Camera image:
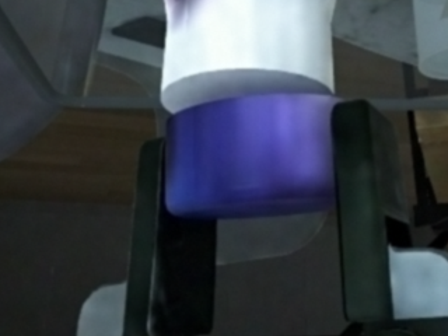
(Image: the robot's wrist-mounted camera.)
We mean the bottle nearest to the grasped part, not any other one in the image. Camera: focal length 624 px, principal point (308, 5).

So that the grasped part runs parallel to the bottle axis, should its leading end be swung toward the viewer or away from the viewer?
away

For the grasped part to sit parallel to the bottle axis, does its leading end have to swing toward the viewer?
no

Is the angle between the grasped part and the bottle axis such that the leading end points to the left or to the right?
left

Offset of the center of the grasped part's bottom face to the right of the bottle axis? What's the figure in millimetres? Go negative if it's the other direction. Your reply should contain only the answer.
3.1

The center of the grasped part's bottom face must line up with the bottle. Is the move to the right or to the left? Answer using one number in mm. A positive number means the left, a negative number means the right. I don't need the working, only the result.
3.1

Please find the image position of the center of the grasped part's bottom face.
(263, 117)

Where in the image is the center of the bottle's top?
(248, 102)

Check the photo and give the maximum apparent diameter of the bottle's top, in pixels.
174 px

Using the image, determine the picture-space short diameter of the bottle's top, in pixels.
60 px

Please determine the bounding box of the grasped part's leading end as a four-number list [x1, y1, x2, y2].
[166, 91, 357, 137]

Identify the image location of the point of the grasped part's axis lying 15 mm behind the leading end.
(266, 192)

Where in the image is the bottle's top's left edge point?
(160, 101)

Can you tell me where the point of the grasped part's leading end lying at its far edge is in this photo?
(261, 136)

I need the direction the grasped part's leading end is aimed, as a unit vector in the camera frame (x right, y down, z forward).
[-0.08, -0.92, 0.39]

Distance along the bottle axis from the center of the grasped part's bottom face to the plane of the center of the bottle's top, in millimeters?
3.2 mm

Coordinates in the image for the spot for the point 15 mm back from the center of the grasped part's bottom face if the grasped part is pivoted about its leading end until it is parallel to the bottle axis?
(262, 191)

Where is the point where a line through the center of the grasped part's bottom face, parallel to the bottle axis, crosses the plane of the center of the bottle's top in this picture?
(263, 102)

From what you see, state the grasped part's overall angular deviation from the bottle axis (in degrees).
6°
